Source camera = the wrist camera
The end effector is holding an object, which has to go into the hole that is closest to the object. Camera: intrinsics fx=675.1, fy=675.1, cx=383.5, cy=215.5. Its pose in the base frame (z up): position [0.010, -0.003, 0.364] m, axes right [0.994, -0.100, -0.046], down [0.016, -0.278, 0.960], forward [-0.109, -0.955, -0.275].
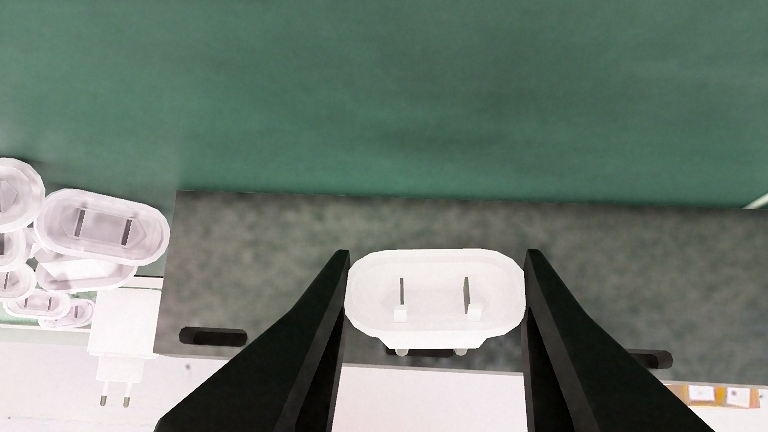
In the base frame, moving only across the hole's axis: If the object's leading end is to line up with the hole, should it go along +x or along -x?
-x

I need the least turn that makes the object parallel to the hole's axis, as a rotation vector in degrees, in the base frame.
[19, -1, 1]

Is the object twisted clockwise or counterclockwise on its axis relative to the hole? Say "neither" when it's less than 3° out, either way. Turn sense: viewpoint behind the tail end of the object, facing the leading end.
counterclockwise

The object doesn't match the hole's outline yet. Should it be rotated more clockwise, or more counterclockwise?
It should be rotated more clockwise.

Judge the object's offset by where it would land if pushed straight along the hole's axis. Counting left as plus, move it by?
4.0 mm

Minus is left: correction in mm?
-4.0 mm

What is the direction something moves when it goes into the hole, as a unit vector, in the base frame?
[-0.03, -1.00, 0.00]

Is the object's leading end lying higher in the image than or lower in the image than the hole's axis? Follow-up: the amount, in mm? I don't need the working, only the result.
2.7 mm lower

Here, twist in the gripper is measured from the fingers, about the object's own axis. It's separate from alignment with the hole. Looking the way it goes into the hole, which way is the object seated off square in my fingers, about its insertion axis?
Counterclockwise

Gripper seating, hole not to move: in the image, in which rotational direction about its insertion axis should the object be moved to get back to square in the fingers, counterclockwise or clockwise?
Clockwise

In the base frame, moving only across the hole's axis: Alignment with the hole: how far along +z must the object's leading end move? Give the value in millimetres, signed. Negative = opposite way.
-2.5

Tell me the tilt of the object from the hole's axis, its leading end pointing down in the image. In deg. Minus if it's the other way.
19

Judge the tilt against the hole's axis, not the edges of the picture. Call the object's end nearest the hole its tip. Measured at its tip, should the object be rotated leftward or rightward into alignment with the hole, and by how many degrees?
Rightward, 2°

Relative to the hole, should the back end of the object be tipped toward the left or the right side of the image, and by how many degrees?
Toward the left side, 2 degrees
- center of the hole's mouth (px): [418, 347]
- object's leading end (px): [431, 351]
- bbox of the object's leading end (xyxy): [396, 345, 466, 358]
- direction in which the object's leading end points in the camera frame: [0.03, 0.58, 0.82]

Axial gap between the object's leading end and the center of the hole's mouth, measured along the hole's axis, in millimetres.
Unclear from nearly end-on: about 1 to 25 mm. A side view would settle it.
